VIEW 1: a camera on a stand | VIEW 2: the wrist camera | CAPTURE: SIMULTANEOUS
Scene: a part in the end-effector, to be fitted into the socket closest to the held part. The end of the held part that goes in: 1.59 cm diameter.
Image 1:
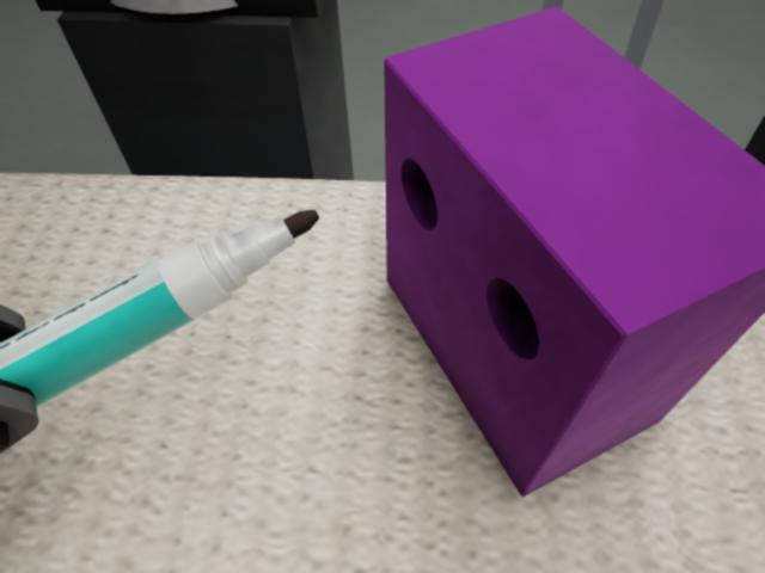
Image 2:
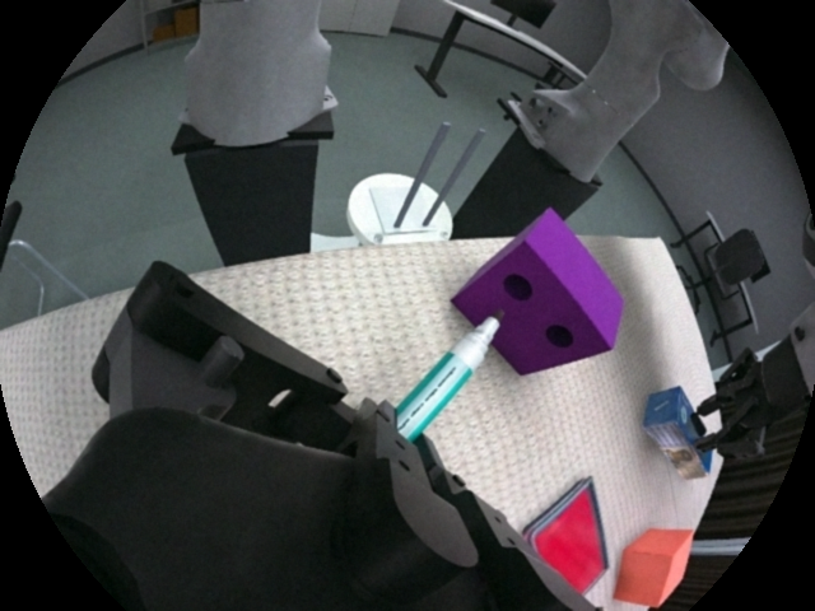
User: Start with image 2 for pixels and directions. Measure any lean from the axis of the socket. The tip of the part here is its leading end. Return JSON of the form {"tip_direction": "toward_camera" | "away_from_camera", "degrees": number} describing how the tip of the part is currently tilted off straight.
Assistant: {"tip_direction": "toward_camera", "degrees": 11.5}
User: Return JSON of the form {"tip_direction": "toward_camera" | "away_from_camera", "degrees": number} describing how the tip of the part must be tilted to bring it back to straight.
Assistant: {"tip_direction": "away_from_camera", "degrees": 11.5}
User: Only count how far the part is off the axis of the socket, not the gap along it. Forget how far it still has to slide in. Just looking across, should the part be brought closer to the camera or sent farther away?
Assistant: farther away
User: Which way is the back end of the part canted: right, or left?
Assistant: It's canted left.
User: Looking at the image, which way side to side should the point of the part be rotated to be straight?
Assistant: Left
